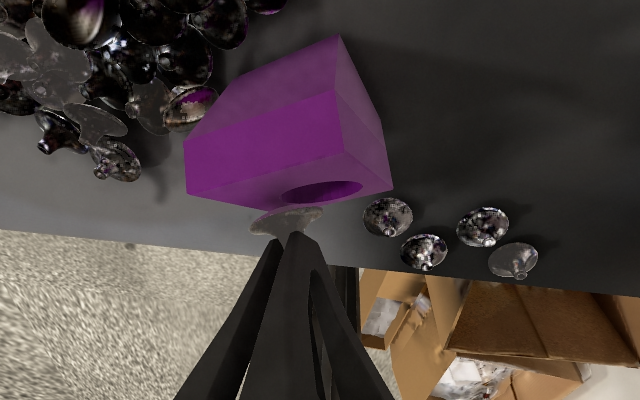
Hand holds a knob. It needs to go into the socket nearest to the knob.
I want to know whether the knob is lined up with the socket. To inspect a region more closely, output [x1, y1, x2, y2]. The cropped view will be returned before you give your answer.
[120, 20, 440, 340]
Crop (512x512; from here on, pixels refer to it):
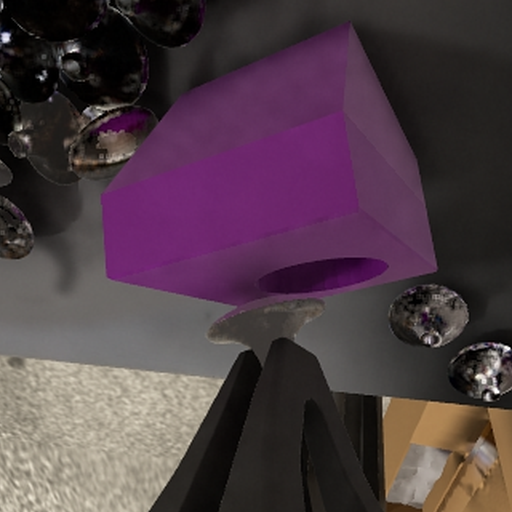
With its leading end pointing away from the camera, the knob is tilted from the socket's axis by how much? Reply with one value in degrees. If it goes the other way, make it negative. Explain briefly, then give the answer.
If it were straight, the knob would be seen about 78° from end-on
It's seen about 77° from end-on
Its tail end leans 78 - 77 = 1° toward the camera, so its leading end points away from the camera
Answer: 1
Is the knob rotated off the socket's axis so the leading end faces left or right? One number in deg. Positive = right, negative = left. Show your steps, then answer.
Leading end at [262, 301]
10 mm back along its center line: [272, 340]
If it were straight, that would be at [267, 341]
The difference has a component of 5.3 px right
At about 4.09 px/mm, that's 5.3 / 4.09 = 1.3 mm
Its tail end leans asin(1.3 / 10) = 7° that way, so its leading end points left
Answer: -7
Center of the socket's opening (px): [321, 277]
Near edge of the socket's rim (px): [323, 259]
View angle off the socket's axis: 77°
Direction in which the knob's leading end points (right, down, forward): [-0.27, -0.94, 0.22]
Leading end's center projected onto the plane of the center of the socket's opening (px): [260, 284]
